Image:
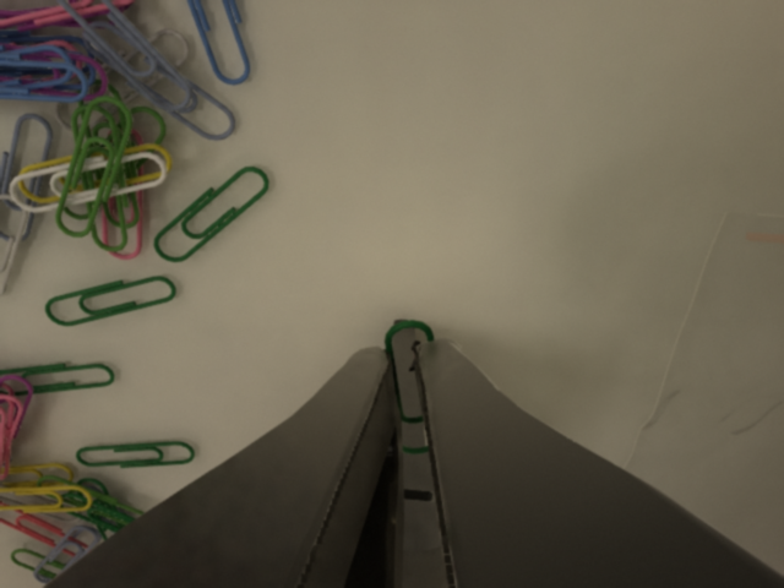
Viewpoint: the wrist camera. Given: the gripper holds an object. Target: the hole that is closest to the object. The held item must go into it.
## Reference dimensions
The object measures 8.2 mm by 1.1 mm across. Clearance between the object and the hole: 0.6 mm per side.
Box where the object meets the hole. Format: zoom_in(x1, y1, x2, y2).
zoom_in(260, 270, 520, 530)
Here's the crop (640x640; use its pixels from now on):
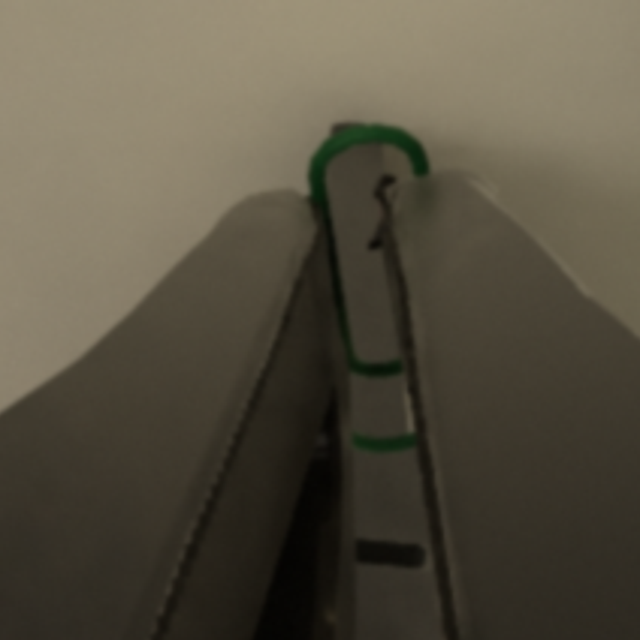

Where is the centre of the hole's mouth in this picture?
(362, 551)

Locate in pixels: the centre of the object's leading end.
(397, 448)

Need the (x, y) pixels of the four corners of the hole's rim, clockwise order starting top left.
(298, 533), (426, 544), (427, 569), (297, 557)

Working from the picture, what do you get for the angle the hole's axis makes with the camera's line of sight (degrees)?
41

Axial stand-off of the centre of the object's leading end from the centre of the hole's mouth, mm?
13 mm

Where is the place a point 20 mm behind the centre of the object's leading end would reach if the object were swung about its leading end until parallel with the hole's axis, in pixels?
(447, 224)

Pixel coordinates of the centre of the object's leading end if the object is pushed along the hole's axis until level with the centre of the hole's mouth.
(370, 571)

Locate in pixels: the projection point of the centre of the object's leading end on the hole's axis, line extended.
(388, 428)

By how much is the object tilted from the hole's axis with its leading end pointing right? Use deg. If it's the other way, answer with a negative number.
12

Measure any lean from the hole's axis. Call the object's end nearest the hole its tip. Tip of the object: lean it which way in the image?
Left

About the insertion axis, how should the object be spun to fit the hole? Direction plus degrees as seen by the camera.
CW 8°

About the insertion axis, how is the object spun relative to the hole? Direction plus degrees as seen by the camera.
CCW 8°

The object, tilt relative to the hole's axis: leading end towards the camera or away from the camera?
away

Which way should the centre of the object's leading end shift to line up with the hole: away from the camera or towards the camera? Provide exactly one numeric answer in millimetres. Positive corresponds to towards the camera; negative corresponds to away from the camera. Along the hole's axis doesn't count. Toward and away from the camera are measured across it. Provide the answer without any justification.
-2

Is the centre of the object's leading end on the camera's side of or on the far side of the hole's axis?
camera's side
